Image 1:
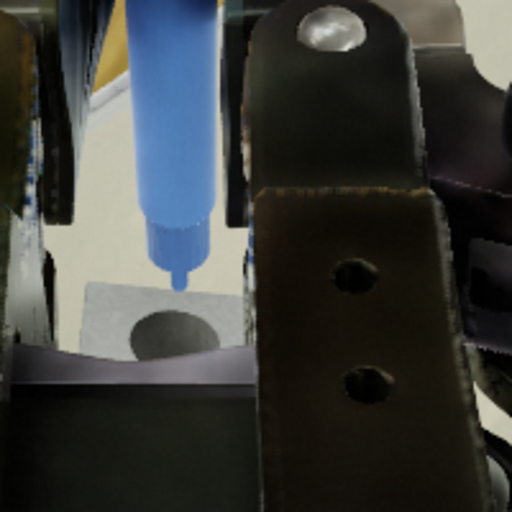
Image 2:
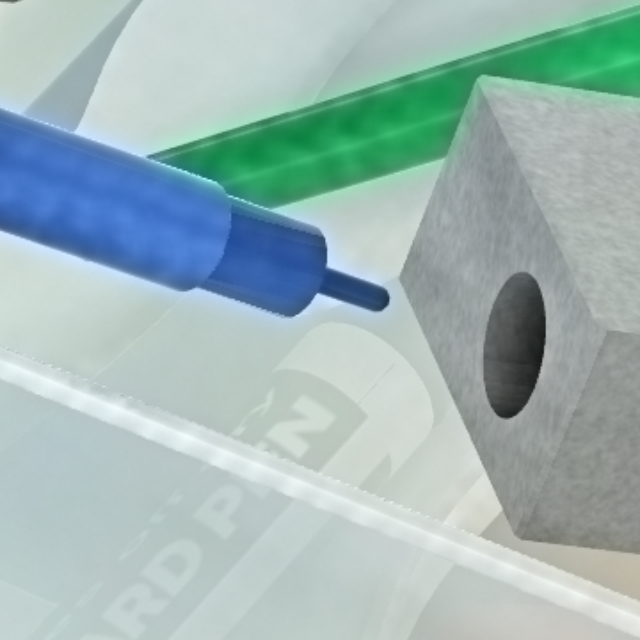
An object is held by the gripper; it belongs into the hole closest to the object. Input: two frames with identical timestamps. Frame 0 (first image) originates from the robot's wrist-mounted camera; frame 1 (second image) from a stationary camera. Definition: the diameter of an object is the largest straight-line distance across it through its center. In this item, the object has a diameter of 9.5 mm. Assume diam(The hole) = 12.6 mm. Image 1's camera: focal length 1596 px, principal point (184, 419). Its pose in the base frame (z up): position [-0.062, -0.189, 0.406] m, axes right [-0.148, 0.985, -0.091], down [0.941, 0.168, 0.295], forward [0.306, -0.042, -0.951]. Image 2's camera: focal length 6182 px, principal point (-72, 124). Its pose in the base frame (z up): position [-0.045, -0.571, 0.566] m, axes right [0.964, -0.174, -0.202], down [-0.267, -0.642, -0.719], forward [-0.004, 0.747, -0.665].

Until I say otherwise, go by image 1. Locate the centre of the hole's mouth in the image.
(174, 342)
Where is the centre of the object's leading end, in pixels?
(179, 287)
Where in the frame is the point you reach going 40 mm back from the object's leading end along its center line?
(173, 87)
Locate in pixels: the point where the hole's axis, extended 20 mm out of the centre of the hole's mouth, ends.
(189, 232)
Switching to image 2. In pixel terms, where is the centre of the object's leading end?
(386, 302)
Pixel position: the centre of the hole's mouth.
(514, 345)
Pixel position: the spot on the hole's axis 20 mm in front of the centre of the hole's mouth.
(296, 316)
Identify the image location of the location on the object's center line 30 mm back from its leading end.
(99, 203)
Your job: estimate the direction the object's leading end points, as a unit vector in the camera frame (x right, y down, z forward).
[0.82, 0.28, 0.51]
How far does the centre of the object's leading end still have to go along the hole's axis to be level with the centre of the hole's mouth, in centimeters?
1.3 cm
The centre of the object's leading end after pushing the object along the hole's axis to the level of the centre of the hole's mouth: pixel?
(526, 320)
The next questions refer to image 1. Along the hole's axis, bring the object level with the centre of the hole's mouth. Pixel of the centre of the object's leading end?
(170, 356)
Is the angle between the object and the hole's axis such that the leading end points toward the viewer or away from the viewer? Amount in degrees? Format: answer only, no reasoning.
Away, 14.9 degrees
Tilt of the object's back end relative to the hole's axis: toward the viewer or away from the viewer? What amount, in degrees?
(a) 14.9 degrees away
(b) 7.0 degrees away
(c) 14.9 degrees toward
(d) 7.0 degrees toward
c
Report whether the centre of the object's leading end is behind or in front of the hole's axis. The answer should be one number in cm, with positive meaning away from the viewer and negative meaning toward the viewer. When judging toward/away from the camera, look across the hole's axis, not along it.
-0.3
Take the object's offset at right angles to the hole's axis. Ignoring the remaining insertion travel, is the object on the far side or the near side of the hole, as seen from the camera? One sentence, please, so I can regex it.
It is on the near side.
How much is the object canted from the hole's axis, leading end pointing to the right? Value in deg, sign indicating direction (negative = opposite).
4.9
